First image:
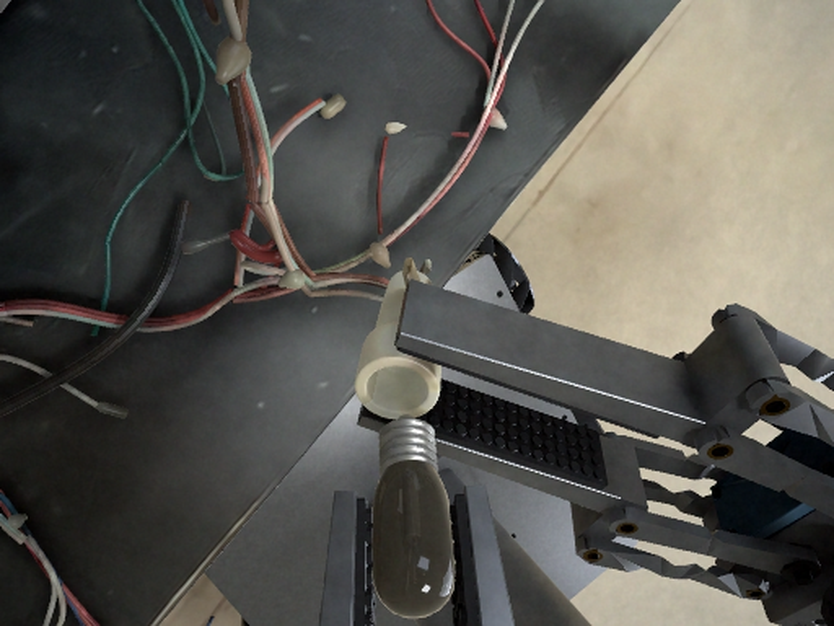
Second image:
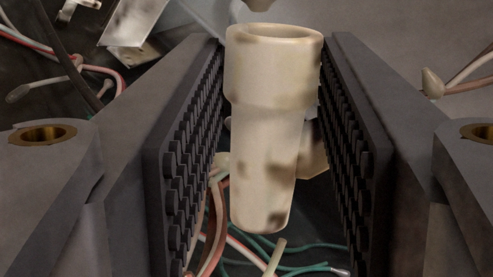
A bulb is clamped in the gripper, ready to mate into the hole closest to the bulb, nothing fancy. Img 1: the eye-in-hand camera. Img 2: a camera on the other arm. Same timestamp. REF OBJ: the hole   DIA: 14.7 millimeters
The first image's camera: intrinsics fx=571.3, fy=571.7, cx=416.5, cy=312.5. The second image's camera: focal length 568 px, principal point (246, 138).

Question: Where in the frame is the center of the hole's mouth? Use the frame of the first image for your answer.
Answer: (396, 390)
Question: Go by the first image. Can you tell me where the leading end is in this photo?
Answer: (406, 418)
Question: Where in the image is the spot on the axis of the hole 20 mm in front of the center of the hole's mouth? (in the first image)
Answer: (388, 452)
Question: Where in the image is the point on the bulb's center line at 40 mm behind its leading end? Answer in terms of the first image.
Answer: (415, 584)
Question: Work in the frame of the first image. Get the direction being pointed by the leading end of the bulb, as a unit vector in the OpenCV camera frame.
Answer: [-0.06, -0.68, 0.73]
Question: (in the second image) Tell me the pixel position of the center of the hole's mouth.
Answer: (275, 30)
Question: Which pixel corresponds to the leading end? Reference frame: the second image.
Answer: (259, 10)
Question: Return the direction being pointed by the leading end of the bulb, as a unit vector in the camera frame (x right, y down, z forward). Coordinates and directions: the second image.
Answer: [0.03, 0.87, 0.50]
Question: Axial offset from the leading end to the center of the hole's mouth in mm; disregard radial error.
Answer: 4.6 mm
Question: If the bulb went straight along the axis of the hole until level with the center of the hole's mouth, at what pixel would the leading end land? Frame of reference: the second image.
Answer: (257, 32)
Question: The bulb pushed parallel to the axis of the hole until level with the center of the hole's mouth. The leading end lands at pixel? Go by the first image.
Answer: (407, 405)
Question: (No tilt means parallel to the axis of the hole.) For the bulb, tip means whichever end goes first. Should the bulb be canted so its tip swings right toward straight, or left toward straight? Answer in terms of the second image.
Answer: Left
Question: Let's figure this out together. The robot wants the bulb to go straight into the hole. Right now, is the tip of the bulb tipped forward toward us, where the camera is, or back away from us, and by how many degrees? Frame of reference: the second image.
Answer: Back away from us, 9 degrees.
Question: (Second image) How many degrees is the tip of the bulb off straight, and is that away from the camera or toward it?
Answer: 9°, away from the camera
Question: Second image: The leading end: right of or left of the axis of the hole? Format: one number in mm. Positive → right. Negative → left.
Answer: -3.7
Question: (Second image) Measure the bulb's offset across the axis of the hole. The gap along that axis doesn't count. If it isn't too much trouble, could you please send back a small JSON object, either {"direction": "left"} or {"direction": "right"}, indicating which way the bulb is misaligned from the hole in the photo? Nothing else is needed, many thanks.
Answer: {"direction": "left"}
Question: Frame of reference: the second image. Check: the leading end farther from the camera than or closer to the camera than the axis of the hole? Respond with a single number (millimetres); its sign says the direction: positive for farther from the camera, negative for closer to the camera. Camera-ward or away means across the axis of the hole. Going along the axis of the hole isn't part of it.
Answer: -4.2
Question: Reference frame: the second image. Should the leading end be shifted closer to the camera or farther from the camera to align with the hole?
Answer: Farther
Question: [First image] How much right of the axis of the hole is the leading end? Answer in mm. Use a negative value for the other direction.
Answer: 3.1
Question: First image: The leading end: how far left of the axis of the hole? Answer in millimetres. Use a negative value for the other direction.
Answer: -3.1
